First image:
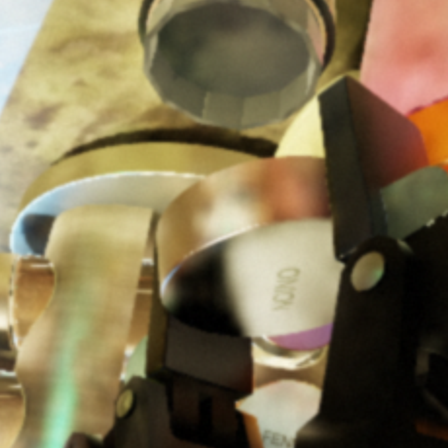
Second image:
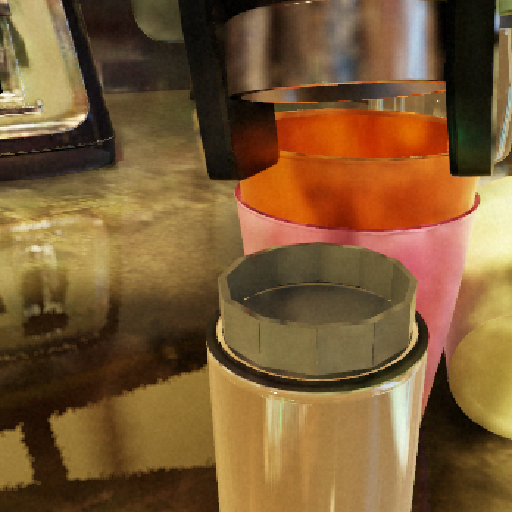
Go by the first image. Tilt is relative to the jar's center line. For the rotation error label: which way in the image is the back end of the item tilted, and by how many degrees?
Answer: Right, 12°
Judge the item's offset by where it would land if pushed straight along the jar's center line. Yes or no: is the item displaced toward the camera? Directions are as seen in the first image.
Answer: No
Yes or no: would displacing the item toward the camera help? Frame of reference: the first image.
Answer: Yes
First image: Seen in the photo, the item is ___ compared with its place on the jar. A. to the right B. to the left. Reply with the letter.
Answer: A
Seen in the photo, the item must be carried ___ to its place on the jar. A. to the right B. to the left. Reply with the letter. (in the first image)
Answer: B
